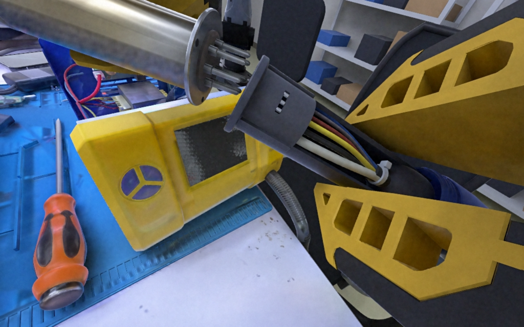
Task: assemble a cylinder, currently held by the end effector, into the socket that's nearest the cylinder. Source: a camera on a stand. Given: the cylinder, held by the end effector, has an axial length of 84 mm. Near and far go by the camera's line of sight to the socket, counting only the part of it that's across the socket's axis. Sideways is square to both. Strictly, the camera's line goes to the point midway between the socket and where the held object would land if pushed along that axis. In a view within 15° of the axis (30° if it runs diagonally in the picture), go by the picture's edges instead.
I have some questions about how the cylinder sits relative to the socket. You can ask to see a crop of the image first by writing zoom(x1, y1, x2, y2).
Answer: zoom(140, 0, 420, 280)
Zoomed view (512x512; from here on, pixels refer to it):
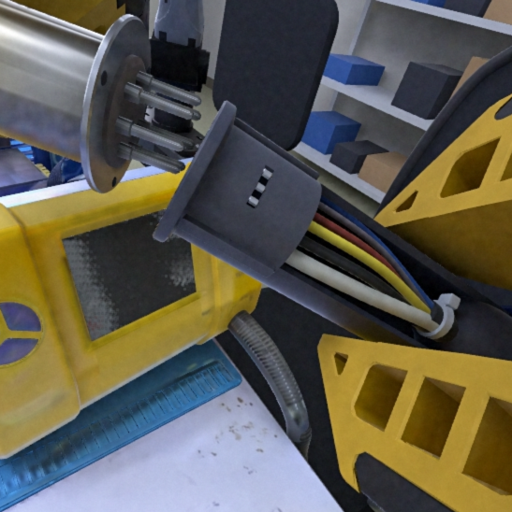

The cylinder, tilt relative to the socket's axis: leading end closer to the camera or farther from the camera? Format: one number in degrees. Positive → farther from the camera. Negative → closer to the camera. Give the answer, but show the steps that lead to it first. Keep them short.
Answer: If it were straight, the cylinder would be seen about 91° from end-on
It's seen about 98° from end-on
Its back end leans 98 - 91 = 7° farther from the camera, so its leading end points closer to the camera
=> -7

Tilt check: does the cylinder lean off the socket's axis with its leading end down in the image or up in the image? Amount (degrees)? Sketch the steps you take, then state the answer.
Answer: Leading end at x=190, y=138
30 mm back along its center line: x=27, y=79
If it were straight, that would be at x=26, y=34
The difference has a component of 38.7 px down in the image
At about 6.32 px/mm, that's 38.7 / 6.32 = 6.1 mm
Its back end leans asin(6.1 / 30) = 12° that way, so its leading end points up in the image
=> 12° up
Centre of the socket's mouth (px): x=186, y=171
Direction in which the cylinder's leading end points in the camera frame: [0.95, 0.32, 0.06]
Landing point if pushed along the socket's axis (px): x=200, y=144
